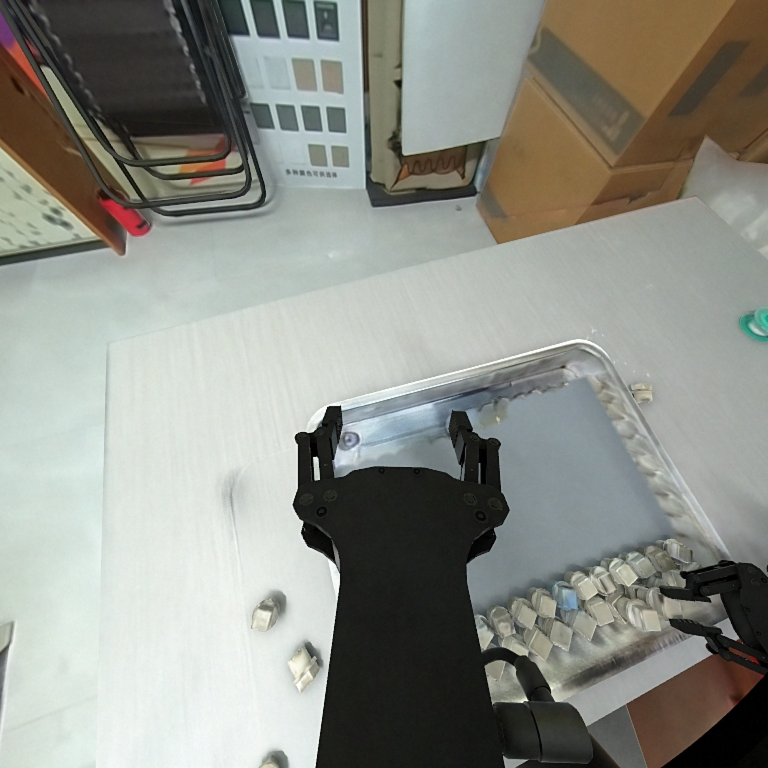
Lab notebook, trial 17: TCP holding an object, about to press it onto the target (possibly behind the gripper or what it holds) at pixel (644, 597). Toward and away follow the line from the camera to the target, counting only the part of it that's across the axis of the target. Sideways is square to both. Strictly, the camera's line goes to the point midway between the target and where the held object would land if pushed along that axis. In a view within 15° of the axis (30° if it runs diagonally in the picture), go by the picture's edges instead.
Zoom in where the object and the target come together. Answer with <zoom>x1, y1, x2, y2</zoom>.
<zoom>600, 550, 700, 650</zoom>
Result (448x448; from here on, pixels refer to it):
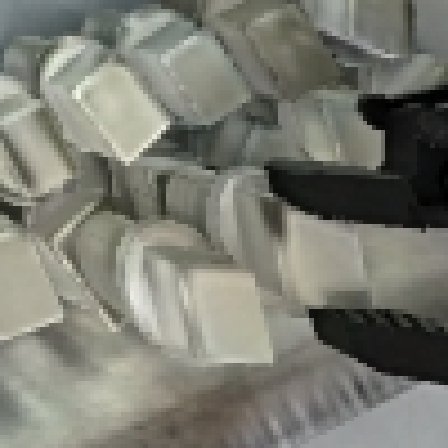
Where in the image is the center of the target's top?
(200, 212)
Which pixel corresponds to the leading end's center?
(203, 214)
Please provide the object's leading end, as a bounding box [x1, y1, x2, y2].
[162, 165, 245, 264]
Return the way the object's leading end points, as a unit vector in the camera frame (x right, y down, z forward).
[-0.03, 0.39, 0.92]
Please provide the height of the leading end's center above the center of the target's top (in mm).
3.5
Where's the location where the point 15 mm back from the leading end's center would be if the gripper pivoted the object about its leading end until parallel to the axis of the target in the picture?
(264, 239)
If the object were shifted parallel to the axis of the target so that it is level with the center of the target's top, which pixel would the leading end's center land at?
(190, 208)
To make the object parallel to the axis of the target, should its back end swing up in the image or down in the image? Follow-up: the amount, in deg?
1.4 deg down
